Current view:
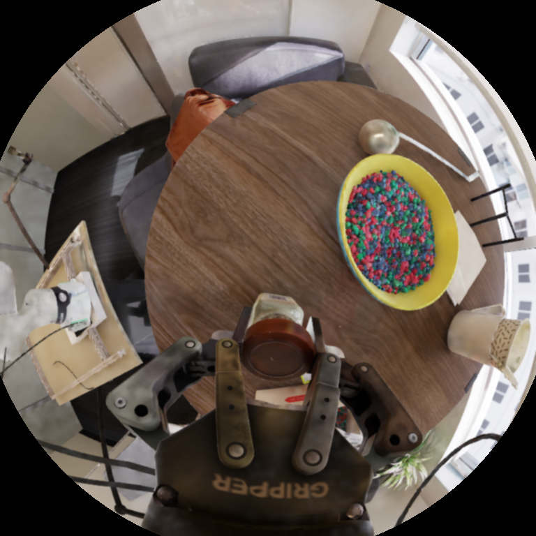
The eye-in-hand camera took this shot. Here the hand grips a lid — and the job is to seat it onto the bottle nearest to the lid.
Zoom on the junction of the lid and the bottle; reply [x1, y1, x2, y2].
[210, 310, 320, 420]
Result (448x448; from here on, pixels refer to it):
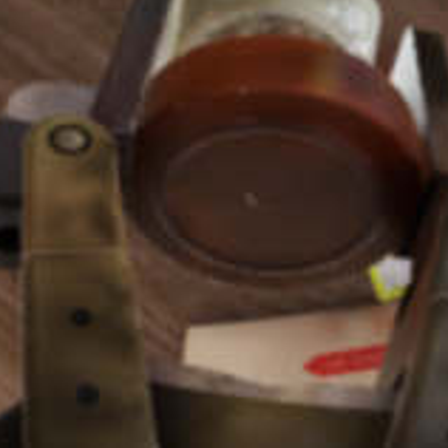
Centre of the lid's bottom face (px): [273, 148]
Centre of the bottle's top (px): [268, 108]
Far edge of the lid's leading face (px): [289, 238]
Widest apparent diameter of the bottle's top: 215 px
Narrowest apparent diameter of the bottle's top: 200 px
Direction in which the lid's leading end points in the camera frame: [0.08, -0.37, 0.93]
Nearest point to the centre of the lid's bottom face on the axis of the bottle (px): [272, 145]
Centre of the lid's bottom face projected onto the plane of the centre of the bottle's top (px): [269, 111]

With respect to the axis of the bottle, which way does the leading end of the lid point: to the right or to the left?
Right

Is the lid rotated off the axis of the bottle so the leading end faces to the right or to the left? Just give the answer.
Right

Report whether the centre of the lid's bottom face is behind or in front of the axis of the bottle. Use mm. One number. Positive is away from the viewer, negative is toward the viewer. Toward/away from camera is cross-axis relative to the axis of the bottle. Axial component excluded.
0.5

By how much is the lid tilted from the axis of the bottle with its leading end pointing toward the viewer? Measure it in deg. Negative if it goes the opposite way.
23

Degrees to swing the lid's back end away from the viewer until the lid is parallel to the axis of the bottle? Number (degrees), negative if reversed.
-23
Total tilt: 24 deg
